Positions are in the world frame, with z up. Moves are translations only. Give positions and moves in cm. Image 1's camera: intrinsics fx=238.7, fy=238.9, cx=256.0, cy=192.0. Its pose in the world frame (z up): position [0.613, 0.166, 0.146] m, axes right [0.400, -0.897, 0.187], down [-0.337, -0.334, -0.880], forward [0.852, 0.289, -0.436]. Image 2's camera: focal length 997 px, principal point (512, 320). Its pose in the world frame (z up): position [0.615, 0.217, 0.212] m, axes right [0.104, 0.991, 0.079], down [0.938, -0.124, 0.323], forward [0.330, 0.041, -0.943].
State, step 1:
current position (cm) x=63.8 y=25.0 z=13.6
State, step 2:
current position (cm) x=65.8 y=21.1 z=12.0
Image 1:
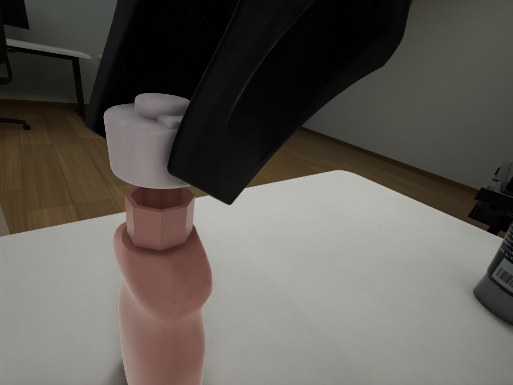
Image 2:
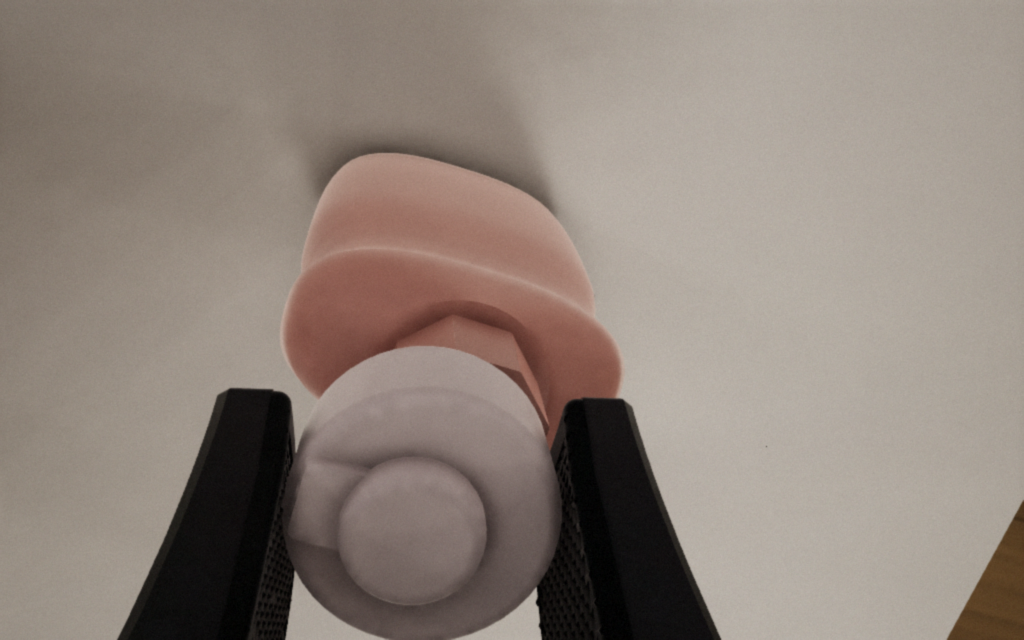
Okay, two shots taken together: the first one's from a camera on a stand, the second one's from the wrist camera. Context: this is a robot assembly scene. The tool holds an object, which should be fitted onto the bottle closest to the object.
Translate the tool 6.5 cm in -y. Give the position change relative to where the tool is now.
x=0.0 y=-6.5 z=0.0
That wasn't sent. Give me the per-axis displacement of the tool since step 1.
x=2.0 y=-3.9 z=-1.6
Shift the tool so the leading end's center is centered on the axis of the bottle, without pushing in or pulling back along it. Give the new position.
x=66.1 y=21.5 z=12.0
